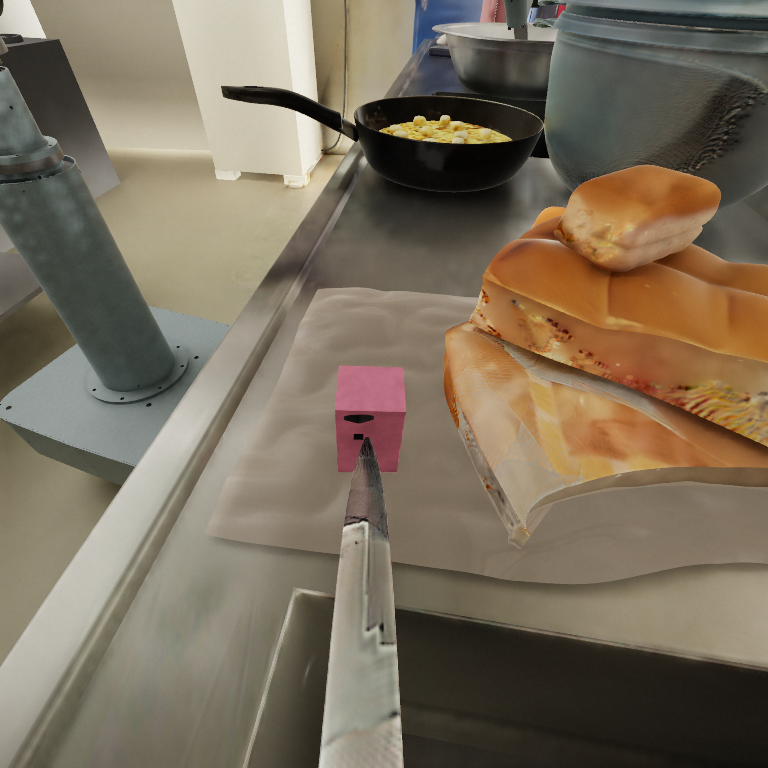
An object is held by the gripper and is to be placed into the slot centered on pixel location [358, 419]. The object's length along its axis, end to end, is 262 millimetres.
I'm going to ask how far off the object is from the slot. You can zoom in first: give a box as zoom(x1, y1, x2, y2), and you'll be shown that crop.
zoom(320, 390, 420, 490)
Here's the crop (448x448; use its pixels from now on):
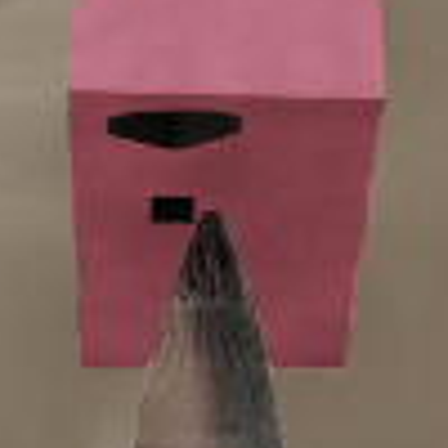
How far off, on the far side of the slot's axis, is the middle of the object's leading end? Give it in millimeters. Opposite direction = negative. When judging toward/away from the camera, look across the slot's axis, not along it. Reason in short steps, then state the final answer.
Leading end at [212, 216], slot at [174, 130]
Gap along the axis ≈ 7.3 mm
Pushed straight in, it lands at [213, 166]
Its miss has a component of 35.0 px away from the camera
Scale that way ≈ 5.3 px/mm
Offset = 35.0 / 5.3 = 6.6 mm
So: 6.6
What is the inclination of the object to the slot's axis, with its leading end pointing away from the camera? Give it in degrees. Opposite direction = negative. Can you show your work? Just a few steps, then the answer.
If it were straight, the object would be seen about 54° from end-on
It's seen about 33° from end-on
Its tail end leans 54 - 33 = 21° towards the camera, so its leading end points away from the camera
So: 21
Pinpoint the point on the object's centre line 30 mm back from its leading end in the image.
[209, 379]
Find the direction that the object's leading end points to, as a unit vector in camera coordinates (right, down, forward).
[-0.03, -0.43, 0.90]
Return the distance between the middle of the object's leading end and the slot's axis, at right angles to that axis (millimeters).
8.1 mm
